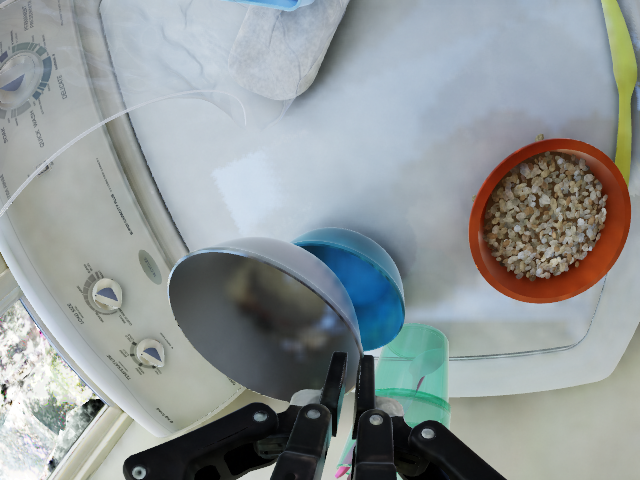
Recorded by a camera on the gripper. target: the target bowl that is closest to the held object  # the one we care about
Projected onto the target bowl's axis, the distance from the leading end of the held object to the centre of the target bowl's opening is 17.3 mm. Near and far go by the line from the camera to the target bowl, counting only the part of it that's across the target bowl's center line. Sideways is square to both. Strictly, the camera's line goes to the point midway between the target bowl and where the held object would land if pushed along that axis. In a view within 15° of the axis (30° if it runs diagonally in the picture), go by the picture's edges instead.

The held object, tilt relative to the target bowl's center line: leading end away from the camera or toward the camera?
Away

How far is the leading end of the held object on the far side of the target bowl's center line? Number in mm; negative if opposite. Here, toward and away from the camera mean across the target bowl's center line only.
-12.4

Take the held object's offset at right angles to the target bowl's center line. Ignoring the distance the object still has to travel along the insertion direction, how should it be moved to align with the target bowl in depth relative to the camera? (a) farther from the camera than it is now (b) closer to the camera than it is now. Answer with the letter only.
a

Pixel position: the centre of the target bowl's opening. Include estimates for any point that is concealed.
[330, 305]

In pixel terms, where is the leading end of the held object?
[286, 289]

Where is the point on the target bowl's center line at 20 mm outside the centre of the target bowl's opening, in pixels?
[320, 325]

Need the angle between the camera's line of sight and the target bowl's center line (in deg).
48°

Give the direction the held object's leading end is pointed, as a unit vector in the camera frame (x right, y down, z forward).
[0.28, -0.45, 0.85]

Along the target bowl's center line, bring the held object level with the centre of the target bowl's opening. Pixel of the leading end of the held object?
[297, 274]

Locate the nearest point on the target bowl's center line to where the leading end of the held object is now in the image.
[322, 322]

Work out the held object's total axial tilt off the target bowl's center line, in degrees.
6°
